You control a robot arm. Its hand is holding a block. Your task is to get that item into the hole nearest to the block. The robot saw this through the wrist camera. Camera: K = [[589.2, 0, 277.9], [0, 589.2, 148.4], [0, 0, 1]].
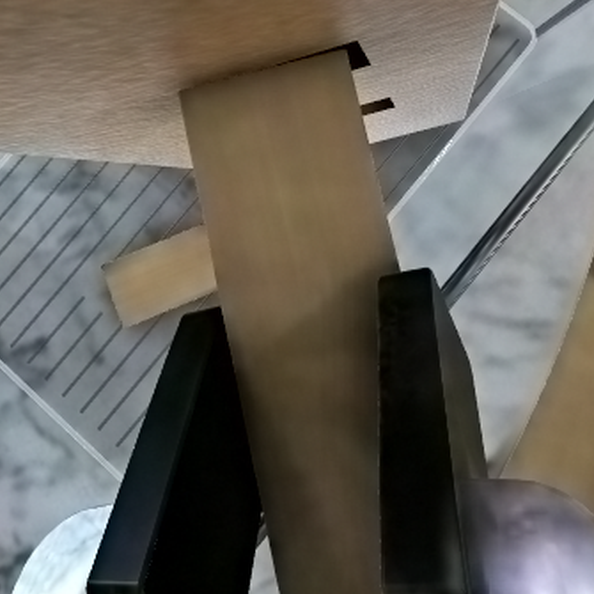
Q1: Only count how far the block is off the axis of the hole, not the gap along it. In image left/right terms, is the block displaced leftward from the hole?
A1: Yes
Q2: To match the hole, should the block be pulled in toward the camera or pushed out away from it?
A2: Pushed out
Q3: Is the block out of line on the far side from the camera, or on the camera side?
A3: On the camera side, 4.3 mm.
